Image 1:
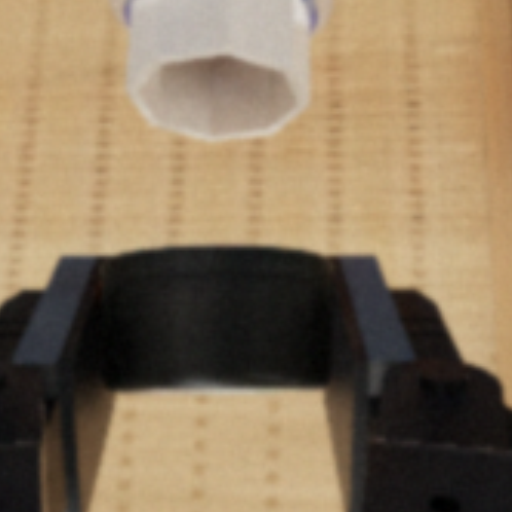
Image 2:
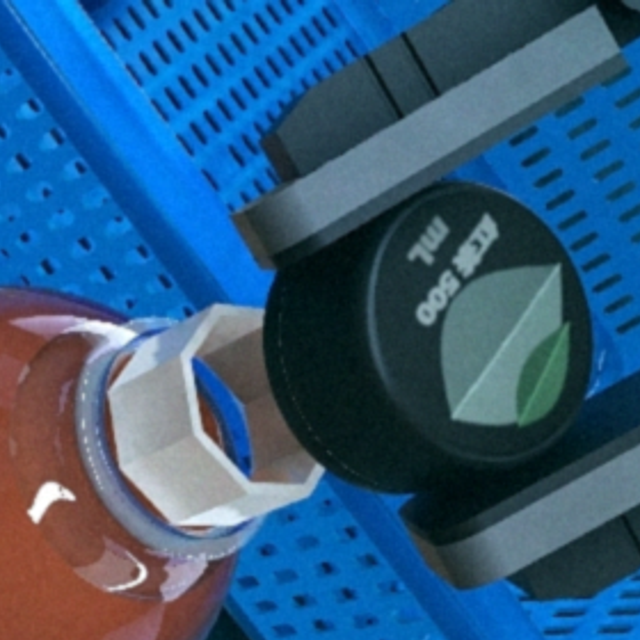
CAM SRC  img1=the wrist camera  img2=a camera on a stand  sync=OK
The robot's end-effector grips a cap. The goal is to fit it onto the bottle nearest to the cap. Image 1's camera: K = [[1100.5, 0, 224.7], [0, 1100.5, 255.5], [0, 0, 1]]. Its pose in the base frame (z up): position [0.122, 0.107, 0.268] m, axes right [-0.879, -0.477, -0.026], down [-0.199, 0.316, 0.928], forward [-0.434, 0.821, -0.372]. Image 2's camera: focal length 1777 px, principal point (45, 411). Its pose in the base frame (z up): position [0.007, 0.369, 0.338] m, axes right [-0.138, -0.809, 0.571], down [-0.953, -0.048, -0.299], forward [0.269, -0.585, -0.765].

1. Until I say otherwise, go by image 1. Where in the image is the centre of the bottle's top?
(219, 98)

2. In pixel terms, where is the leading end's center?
(216, 262)

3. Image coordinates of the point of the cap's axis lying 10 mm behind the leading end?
(216, 337)

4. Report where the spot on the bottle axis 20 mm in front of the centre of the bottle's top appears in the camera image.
(214, 232)

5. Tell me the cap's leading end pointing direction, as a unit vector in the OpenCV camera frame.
[-0.01, -0.99, 0.15]

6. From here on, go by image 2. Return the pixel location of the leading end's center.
(381, 354)

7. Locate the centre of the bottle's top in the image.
(262, 400)

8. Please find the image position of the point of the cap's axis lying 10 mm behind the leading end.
(439, 335)

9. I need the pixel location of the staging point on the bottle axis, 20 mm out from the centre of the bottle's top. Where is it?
(383, 345)

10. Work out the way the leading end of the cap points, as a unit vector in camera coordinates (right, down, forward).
[-0.43, 0.16, 0.89]

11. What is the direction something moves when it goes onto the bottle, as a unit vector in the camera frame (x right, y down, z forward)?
[-0.57, 0.30, 0.76]

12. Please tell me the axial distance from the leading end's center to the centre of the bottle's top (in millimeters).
22.6

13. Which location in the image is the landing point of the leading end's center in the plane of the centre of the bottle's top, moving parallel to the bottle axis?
(243, 416)

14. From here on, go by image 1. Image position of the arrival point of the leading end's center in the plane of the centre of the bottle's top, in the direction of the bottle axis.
(220, 113)

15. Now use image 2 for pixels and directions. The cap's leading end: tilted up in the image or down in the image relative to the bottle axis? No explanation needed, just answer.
Up

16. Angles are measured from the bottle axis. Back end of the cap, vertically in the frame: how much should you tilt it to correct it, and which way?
4°, up

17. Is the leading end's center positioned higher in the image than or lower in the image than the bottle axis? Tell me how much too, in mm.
0.8 mm lower

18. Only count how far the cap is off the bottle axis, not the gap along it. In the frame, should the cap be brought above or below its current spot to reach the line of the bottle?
Above

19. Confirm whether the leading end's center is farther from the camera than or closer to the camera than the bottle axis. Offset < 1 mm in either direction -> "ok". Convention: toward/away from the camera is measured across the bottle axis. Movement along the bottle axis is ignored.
Closer

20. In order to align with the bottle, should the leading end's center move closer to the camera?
No

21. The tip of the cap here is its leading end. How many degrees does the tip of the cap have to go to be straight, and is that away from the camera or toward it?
13°, toward the camera

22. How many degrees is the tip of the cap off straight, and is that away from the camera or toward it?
13°, away from the camera
